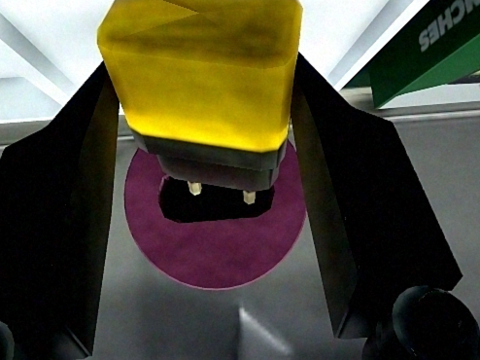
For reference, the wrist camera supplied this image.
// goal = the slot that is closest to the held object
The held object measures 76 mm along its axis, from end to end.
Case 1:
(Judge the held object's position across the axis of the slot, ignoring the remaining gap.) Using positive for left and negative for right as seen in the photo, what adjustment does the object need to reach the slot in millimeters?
+2 mm
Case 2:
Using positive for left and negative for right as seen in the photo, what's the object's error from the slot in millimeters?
-2 mm
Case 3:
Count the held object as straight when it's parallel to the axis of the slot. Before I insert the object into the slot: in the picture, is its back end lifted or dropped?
Lifted
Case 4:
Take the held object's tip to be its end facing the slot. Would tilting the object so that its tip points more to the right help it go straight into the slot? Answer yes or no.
no
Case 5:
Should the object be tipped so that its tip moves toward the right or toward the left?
Its tip should move toward the left.
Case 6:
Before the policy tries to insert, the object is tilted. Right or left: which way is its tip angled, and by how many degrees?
Right, 4 degrees
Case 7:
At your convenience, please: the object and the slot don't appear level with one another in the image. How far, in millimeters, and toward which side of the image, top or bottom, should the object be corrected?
Toward the top, 1 mm
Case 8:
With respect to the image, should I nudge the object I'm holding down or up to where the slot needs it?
up
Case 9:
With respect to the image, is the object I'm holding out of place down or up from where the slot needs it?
down
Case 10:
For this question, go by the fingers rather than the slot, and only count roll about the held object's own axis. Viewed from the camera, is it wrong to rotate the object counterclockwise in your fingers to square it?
No
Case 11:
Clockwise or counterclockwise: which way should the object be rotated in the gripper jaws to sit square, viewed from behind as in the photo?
Counterclockwise
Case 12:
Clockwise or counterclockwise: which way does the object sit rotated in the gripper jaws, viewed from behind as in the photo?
Clockwise
